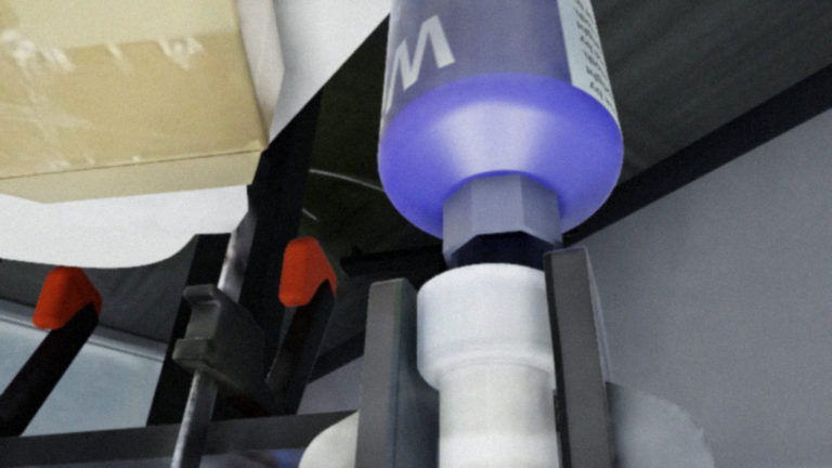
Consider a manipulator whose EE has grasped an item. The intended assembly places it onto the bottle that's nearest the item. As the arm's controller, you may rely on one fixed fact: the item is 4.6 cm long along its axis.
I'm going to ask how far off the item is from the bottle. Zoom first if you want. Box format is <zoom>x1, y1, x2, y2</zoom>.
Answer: <zoom>300, 58, 710, 468</zoom>
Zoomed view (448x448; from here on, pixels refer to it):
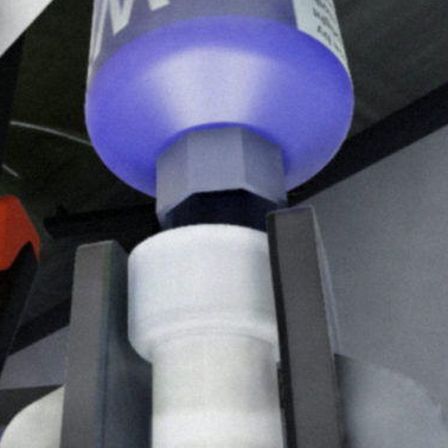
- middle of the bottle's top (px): (222, 221)
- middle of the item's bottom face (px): (209, 264)
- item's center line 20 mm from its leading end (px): (214, 376)
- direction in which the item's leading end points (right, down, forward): [0.03, -0.84, 0.54]
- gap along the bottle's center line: 5.0 mm
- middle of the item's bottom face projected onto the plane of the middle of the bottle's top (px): (208, 239)
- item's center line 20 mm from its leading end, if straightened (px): (214, 375)

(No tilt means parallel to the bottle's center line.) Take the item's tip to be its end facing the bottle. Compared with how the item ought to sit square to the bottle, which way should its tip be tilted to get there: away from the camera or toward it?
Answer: Away from the camera

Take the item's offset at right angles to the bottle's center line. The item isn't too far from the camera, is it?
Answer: Yes, it is.

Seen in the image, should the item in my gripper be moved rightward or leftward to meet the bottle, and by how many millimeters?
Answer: Rightward, 2.7 mm

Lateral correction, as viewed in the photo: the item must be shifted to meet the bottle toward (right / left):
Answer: Right
